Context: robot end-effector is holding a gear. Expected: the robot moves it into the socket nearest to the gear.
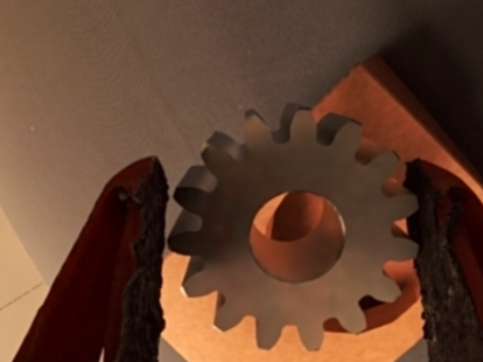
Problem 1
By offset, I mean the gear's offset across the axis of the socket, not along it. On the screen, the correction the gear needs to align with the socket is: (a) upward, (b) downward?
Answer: (b) downward

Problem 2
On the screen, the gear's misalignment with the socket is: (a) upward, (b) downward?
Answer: (a) upward

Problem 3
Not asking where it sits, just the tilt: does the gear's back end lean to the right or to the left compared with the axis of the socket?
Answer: right

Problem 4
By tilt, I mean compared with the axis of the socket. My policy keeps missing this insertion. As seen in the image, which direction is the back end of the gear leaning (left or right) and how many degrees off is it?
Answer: Right, 10 degrees

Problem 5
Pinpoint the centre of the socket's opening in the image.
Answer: [348, 254]

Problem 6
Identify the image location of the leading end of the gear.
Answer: [286, 205]

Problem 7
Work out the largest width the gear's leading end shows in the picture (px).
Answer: 203 px

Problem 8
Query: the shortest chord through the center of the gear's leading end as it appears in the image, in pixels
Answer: 196 px

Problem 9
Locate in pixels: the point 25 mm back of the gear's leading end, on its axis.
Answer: [297, 237]

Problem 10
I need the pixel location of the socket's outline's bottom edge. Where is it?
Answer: [345, 334]

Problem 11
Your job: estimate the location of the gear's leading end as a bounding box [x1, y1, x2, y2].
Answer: [184, 102, 385, 300]

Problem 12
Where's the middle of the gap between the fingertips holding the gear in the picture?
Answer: [289, 189]

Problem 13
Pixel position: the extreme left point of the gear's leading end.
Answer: [183, 205]

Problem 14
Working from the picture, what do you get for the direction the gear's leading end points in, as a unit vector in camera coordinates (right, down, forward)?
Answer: [0.01, -0.01, 1.00]

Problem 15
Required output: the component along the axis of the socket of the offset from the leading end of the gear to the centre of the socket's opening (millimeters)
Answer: 21.7 mm

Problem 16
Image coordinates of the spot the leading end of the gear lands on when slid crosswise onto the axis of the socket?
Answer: [348, 283]

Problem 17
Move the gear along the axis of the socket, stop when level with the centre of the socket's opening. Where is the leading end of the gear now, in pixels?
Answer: [296, 188]

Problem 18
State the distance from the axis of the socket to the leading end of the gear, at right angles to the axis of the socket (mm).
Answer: 21.2 mm
